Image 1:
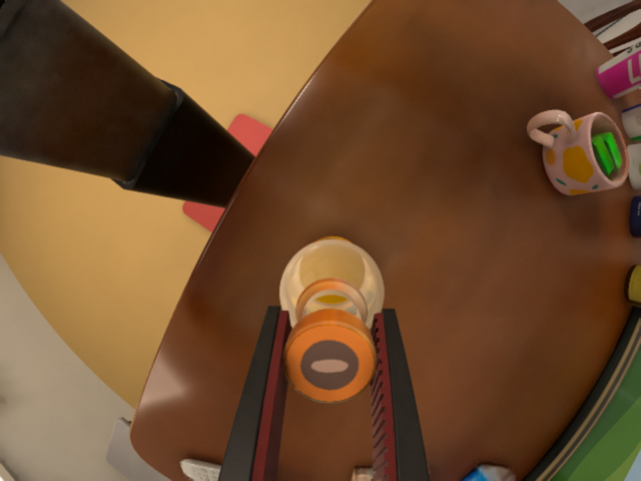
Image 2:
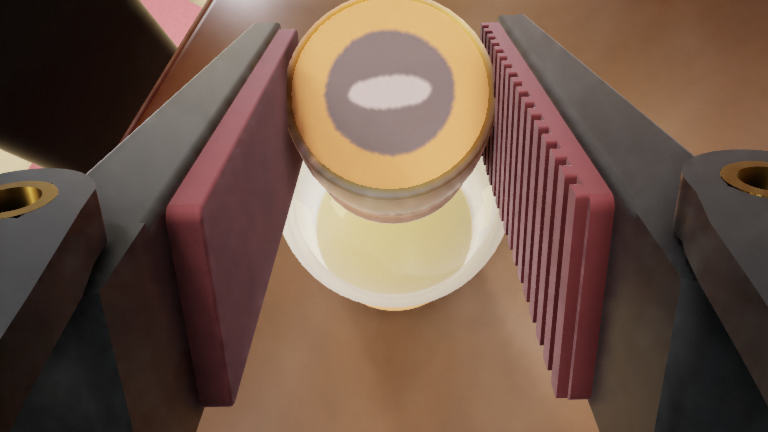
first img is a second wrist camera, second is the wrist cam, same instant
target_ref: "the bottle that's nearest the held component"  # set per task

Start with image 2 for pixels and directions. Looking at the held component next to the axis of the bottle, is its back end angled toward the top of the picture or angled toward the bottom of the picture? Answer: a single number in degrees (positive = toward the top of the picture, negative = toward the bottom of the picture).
-1
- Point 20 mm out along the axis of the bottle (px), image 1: [331, 331]
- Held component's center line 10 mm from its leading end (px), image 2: [390, 99]
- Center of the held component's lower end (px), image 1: [330, 349]
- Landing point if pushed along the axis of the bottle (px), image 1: [330, 325]
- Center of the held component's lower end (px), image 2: [391, 117]
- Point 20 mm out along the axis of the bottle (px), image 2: [391, 107]
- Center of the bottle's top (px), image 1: [331, 316]
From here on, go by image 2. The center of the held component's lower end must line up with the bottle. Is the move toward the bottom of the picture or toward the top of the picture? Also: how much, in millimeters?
Up, 4 mm
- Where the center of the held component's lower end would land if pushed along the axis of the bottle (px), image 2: [391, 156]
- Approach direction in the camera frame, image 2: [0.02, 0.15, 0.99]
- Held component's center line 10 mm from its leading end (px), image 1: [329, 361]
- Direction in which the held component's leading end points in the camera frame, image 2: [0.03, 0.13, 0.99]
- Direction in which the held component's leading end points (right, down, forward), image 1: [0.05, -0.05, 1.00]
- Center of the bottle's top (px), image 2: [392, 136]
